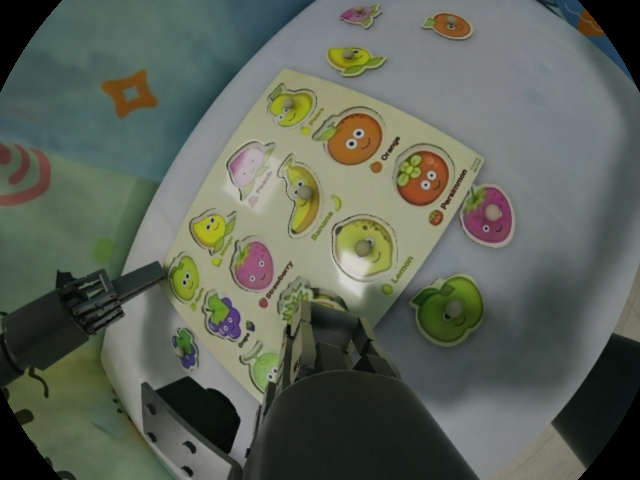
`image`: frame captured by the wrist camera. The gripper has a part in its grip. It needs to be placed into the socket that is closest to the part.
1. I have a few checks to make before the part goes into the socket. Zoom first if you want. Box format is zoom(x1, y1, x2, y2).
zoom(260, 270, 430, 440)
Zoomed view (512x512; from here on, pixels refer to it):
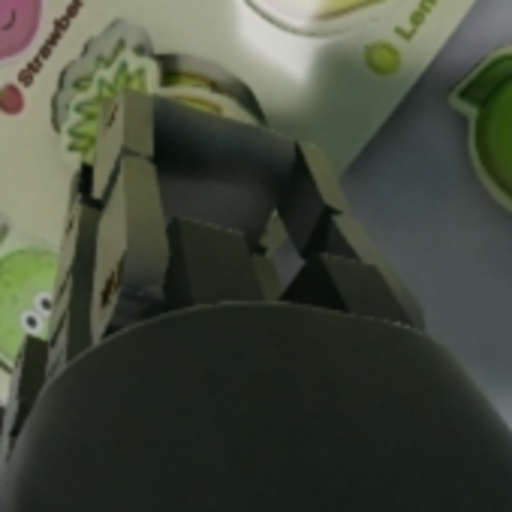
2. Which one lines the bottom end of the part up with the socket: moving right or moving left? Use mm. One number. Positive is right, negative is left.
-5.5
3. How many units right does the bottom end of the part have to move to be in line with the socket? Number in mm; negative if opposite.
-5.5
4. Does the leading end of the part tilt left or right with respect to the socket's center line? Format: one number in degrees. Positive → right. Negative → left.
5
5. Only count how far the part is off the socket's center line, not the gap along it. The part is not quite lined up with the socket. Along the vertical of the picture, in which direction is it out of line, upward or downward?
Downward
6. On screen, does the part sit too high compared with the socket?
No
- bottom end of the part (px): (169, 162)
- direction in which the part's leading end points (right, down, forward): [0.40, 0.12, 0.91]
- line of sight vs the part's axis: 27°
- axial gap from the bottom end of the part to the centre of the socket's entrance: 5.4 mm
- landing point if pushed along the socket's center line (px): (175, 157)
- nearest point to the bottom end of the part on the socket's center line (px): (149, 134)
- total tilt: 5°
